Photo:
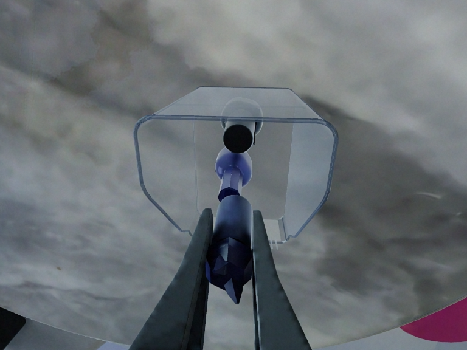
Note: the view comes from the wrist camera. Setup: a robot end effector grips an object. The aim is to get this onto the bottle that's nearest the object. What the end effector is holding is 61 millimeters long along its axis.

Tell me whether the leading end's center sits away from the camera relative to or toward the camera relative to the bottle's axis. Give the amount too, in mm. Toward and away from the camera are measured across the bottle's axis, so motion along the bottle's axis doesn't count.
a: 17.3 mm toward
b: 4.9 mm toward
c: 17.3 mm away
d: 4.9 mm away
b

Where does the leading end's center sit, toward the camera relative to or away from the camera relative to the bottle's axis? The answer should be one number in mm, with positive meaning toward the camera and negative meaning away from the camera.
4.9
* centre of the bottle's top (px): [229, 197]
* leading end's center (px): [235, 210]
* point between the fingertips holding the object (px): [232, 213]
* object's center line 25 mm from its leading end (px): [232, 234]
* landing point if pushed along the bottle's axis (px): [237, 192]
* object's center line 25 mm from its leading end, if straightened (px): [231, 235]
